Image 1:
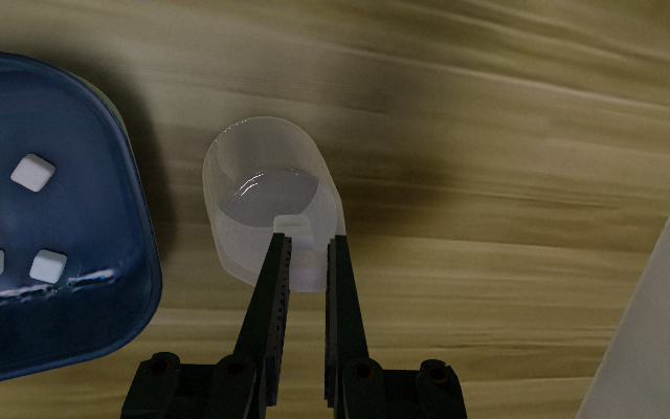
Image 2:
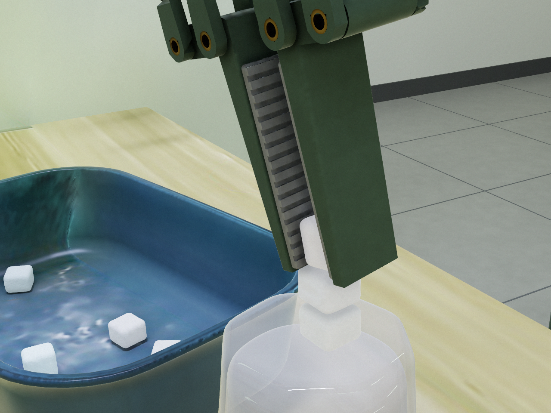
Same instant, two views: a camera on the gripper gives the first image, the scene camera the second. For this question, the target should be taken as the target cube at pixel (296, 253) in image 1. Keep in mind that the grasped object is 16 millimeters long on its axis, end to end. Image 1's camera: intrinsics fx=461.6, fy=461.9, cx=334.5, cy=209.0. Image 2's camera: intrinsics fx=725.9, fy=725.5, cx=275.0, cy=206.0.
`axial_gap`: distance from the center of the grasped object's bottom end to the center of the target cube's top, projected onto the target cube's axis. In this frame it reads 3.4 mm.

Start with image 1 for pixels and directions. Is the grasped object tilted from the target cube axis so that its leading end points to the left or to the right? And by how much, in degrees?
12° right
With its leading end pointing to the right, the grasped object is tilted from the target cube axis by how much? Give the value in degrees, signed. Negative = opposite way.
12
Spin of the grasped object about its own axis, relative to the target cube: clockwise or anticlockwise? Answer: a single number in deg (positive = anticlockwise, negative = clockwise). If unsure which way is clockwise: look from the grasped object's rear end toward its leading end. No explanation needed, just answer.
0
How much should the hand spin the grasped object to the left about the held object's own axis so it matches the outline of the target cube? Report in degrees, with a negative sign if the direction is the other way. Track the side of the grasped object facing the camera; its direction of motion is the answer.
0
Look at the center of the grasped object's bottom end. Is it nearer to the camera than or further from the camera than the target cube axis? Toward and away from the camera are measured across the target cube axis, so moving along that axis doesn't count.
further
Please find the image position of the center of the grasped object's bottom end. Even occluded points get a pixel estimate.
(309, 260)
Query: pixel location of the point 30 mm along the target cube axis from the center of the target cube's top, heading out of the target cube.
(309, 290)
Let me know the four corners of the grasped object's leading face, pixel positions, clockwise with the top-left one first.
(291, 247), (327, 249), (326, 273), (291, 272)
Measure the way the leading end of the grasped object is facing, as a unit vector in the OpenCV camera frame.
[-0.01, -0.41, 0.91]
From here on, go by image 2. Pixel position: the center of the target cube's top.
(329, 266)
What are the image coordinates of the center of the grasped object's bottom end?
(334, 265)
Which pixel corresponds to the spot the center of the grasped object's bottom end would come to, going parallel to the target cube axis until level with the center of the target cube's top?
(334, 274)
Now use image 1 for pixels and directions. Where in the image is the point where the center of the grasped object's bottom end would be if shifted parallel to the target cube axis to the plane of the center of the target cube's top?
(307, 257)
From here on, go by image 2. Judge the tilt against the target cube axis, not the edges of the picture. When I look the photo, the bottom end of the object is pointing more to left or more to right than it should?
right
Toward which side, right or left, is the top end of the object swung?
left
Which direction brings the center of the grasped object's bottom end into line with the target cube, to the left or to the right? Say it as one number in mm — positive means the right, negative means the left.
-2
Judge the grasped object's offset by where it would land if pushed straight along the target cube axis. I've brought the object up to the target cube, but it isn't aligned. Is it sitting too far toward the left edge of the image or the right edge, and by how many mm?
The right edge, 2 mm
